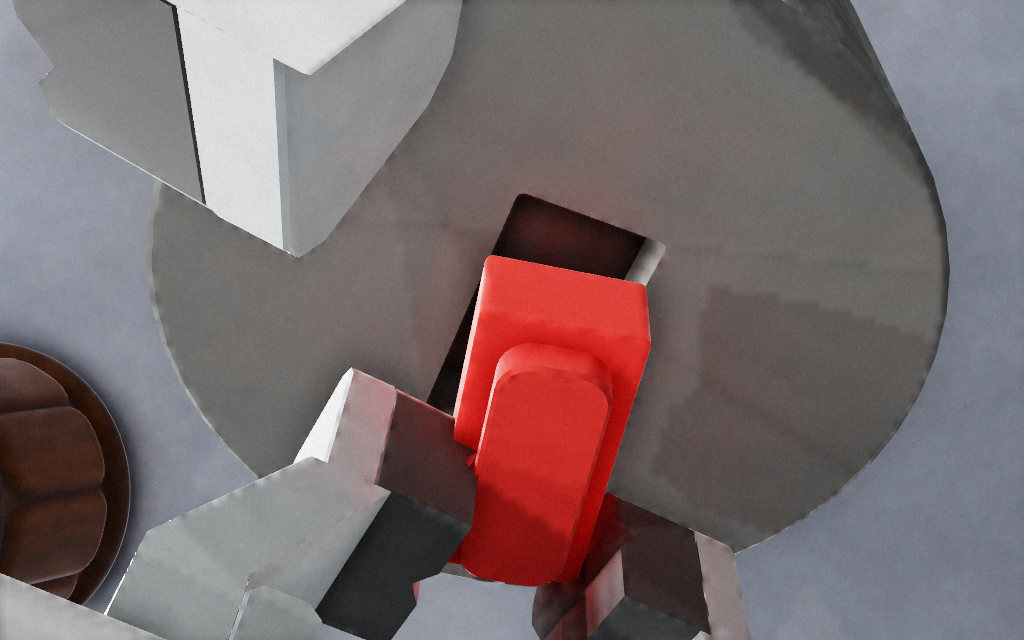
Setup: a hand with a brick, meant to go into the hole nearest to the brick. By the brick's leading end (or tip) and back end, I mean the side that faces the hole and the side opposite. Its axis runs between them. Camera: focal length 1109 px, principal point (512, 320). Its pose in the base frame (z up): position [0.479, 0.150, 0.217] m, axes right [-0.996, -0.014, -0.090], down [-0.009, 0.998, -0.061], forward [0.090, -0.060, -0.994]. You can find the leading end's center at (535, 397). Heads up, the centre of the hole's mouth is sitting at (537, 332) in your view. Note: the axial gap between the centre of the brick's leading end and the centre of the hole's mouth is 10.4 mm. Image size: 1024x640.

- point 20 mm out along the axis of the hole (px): (527, 456)
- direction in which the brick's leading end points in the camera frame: [0.05, -0.53, 0.84]
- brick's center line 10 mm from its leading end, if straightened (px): (529, 464)
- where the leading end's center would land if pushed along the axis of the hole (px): (540, 336)
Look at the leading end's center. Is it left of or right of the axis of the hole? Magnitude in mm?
right, 0.3 mm
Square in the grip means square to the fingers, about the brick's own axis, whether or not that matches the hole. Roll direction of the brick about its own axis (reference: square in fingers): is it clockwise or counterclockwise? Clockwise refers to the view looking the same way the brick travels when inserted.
counterclockwise
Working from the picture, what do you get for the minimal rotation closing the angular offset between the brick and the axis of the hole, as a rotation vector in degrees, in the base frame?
[-5, 1, -1]
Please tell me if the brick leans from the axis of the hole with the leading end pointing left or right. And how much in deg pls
left, 1°
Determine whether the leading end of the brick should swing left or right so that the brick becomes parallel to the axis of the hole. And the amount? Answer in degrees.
right, 1°
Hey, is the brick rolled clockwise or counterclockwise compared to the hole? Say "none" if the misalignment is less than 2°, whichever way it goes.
counterclockwise
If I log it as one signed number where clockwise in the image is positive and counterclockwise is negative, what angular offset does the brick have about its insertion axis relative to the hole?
-10°
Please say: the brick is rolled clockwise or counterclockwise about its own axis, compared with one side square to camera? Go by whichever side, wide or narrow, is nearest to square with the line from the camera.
clockwise
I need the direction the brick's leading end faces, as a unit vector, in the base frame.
[0.03, -0.58, -0.81]
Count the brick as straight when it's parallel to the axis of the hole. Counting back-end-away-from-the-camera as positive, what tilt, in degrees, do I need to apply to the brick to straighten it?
5 degrees
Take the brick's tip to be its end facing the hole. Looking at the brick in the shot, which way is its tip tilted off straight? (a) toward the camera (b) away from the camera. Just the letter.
b
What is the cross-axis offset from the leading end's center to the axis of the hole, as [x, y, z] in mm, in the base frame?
[0.2, -0.5, 0.4]
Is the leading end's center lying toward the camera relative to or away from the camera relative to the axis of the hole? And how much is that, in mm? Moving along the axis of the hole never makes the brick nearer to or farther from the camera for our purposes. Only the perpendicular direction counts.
away, 0.6 mm
